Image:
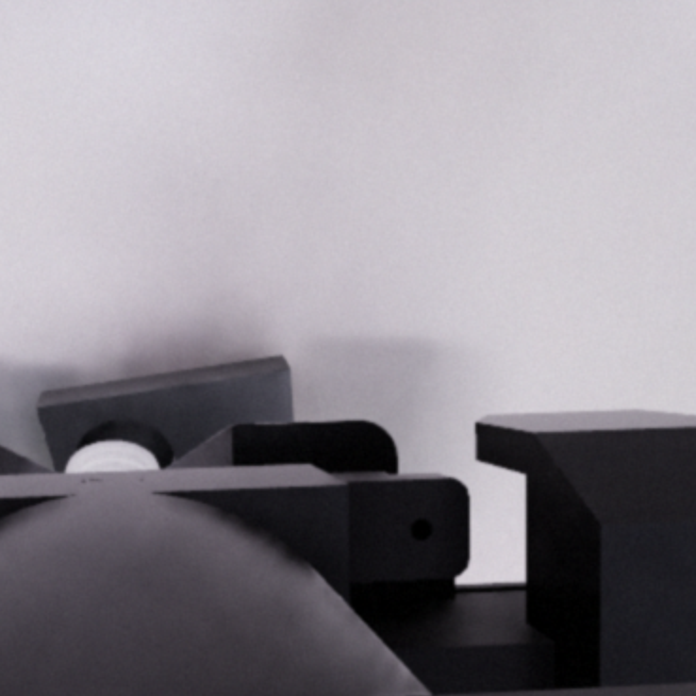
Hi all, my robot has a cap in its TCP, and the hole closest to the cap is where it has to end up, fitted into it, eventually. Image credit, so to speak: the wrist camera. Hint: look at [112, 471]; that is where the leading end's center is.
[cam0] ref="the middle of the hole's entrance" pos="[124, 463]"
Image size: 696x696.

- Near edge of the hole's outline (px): [130, 419]
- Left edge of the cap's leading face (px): [65, 470]
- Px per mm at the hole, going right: 3.1
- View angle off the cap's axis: 50 degrees
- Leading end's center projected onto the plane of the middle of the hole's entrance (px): [113, 463]
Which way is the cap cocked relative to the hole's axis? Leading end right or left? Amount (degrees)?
6 degrees left
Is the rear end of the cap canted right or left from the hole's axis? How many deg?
6 degrees right
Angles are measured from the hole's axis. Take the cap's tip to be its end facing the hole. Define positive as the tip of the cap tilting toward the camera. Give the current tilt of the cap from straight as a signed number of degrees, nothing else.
14
